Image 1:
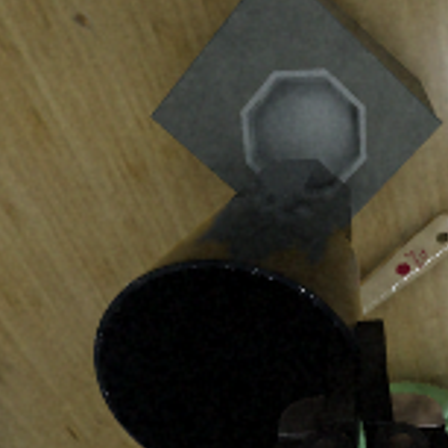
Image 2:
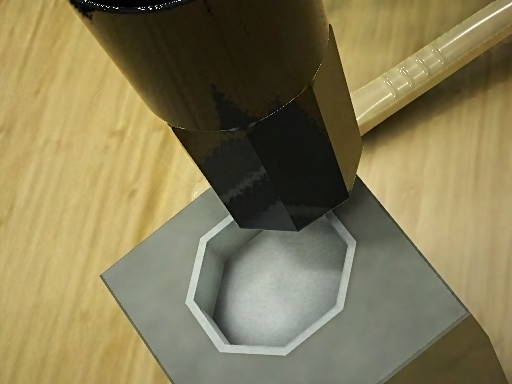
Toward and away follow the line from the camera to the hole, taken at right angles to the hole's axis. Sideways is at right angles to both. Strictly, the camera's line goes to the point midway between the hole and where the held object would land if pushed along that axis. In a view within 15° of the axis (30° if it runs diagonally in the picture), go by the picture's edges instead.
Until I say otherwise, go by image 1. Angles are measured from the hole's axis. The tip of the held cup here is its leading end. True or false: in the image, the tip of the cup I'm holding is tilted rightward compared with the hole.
True
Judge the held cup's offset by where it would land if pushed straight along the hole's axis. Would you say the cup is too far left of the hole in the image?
Yes
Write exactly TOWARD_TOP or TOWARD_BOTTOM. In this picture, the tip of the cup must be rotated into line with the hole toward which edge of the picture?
TOWARD_BOTTOM
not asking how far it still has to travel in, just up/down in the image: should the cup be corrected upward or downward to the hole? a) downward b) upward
b
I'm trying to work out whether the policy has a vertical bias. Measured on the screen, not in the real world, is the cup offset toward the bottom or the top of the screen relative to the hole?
Bottom
